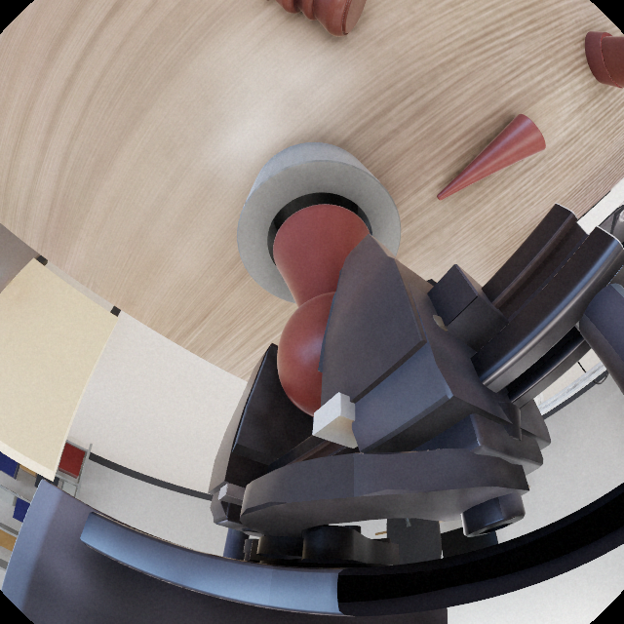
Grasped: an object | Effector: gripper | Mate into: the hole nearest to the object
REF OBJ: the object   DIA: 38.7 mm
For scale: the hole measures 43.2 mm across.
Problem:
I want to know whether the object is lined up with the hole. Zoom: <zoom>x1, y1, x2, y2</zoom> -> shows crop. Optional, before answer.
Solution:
<zoom>230, 110, 440, 320</zoom>
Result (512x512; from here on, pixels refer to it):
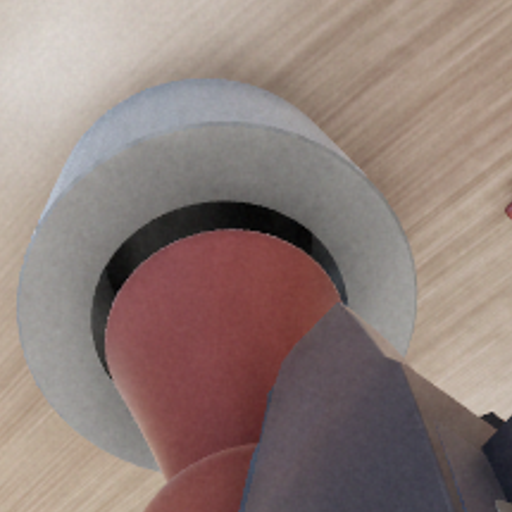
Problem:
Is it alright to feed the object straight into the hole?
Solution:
Yes. It's lined up and straight, so push it straight in.
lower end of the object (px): (225, 336)
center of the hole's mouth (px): (221, 324)
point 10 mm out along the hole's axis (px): (226, 354)
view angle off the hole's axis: 28.3 degrees
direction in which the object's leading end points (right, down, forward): [-0.08, -0.67, 0.74]
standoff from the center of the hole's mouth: 4.1 mm
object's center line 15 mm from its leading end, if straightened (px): (234, 386)
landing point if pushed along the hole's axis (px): (223, 324)
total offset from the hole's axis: 0.5 mm
